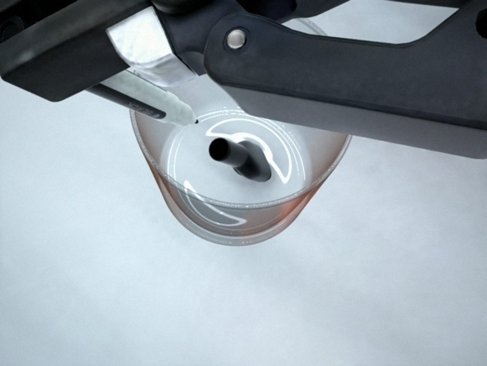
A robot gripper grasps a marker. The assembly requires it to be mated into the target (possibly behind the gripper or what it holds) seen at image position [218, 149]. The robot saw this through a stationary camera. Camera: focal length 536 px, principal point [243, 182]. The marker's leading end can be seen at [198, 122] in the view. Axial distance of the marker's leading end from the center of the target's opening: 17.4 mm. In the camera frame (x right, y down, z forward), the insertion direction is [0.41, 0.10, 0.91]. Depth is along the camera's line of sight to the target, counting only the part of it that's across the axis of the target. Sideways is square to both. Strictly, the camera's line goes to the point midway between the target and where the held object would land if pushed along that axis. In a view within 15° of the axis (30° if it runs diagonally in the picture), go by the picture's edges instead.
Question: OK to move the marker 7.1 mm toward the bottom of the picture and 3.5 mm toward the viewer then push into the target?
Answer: No. Tilt the marker's rear end 4 degrees away from the viewer, pivoting on its leading end. Then make that move, and slide it straight in.
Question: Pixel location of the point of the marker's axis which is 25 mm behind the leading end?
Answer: [168, 108]
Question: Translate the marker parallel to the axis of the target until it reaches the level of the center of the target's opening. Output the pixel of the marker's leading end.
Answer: [218, 130]
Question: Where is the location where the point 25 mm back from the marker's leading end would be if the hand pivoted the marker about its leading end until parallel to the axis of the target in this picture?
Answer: [164, 108]
